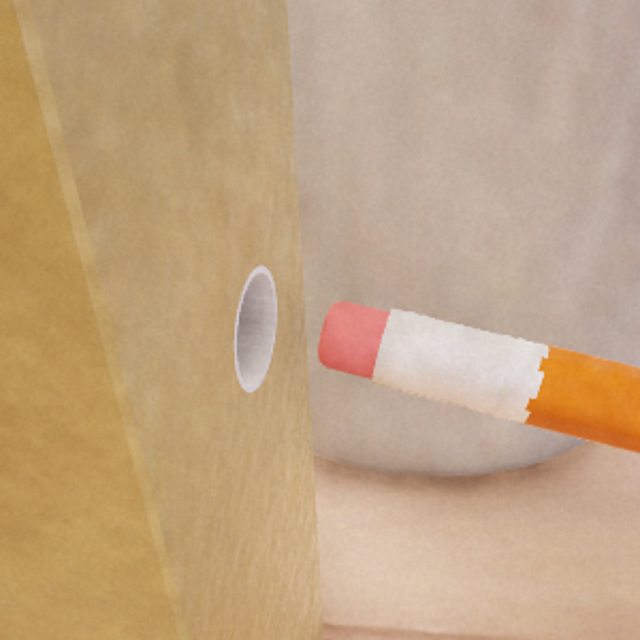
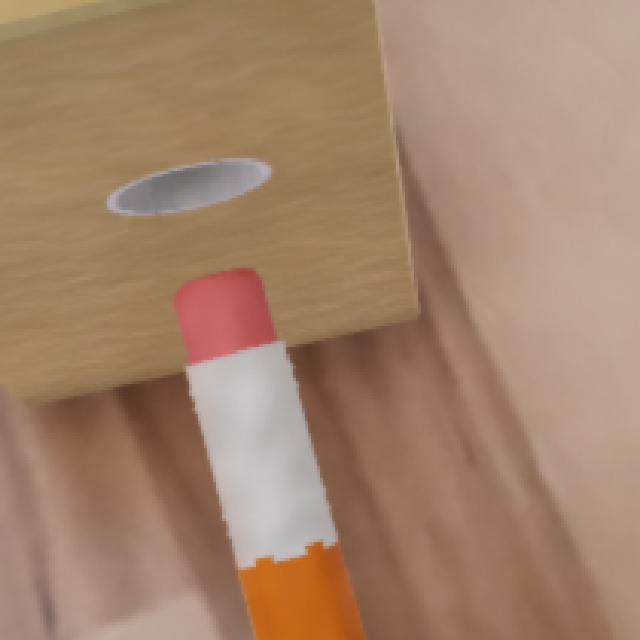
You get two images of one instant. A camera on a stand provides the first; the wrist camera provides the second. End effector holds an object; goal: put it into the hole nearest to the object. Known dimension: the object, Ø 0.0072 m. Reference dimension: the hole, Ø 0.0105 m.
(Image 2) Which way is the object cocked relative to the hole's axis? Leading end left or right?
Left
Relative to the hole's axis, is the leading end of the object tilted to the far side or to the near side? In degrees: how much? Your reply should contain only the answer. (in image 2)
10° to the near side
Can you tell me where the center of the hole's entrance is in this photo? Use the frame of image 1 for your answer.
[256, 330]
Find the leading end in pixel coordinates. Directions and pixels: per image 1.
[324, 331]
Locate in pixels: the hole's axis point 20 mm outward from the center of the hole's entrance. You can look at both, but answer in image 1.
[471, 354]
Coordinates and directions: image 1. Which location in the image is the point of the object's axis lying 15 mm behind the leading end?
[484, 372]
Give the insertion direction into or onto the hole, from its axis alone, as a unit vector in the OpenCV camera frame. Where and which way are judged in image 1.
[-0.94, -0.17, 0.29]
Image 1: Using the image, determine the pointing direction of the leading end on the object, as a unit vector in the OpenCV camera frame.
[-0.95, -0.27, 0.14]
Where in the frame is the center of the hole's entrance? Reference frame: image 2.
[189, 187]
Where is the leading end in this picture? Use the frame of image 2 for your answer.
[213, 275]
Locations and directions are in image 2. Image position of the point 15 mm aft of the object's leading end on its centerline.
[270, 489]
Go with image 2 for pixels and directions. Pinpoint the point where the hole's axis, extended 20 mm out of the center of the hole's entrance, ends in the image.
[250, 470]
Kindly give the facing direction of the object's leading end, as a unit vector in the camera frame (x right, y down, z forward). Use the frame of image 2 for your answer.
[-0.26, -0.96, 0.07]
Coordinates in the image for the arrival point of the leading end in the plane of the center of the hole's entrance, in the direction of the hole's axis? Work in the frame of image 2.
[194, 185]
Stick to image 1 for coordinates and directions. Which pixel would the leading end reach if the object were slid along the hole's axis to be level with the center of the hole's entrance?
[257, 324]
